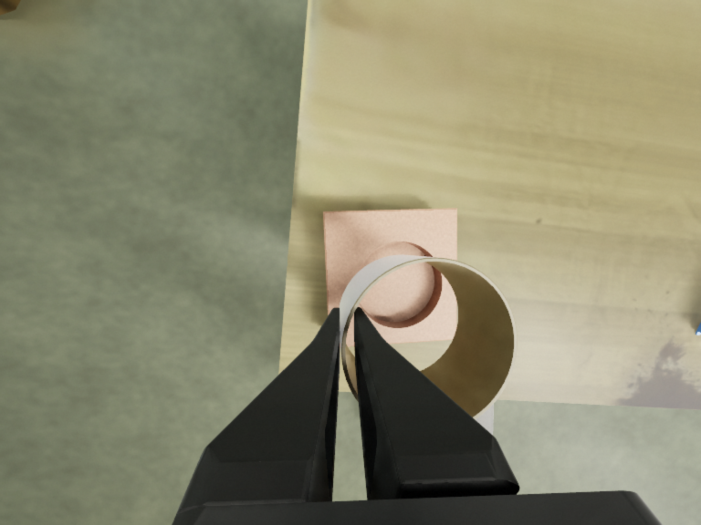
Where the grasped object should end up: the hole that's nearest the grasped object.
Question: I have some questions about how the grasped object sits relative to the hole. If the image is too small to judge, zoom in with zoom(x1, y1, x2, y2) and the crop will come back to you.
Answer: zoom(250, 190, 490, 430)
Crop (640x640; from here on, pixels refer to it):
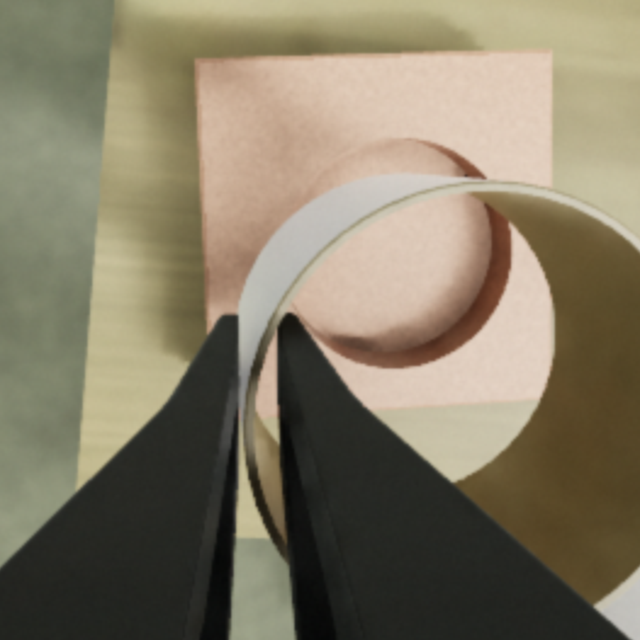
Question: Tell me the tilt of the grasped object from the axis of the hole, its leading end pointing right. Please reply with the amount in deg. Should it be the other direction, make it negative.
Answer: 0
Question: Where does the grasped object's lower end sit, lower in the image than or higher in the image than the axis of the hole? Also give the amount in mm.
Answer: lower, 7.7 mm
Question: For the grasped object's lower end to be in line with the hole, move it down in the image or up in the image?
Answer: up
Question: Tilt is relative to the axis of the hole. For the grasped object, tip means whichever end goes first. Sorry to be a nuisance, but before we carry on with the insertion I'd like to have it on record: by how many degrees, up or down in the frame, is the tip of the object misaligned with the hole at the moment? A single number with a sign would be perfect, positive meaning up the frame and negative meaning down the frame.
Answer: -2°
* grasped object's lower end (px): (401,339)
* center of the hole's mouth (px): (398,255)
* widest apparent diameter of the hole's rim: 234 px
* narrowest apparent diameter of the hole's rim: 225 px
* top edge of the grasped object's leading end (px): (402,173)
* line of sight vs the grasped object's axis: 23°
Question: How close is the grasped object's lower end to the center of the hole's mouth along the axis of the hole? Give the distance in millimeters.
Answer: Hard to tell at this size: about 57 to 81 mm. A closer look would settle it.
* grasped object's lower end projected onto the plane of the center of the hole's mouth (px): (345,277)
